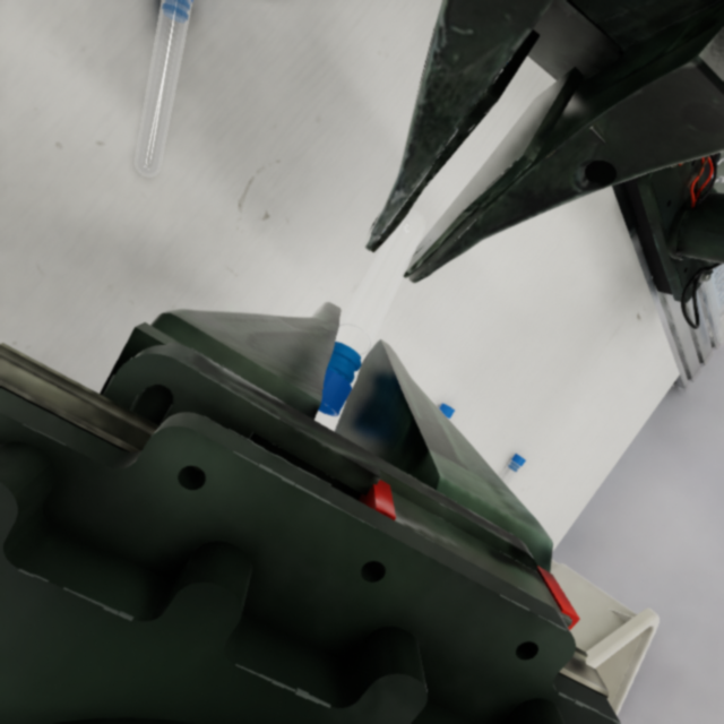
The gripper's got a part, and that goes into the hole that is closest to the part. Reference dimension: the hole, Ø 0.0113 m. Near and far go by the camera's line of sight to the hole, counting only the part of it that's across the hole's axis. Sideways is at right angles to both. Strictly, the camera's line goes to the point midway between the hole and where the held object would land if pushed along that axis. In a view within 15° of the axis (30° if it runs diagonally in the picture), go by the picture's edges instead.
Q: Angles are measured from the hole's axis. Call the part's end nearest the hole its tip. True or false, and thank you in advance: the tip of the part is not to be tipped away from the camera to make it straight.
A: False

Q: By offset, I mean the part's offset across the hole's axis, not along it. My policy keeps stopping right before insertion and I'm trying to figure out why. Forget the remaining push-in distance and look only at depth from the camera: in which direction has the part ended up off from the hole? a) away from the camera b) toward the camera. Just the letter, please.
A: b
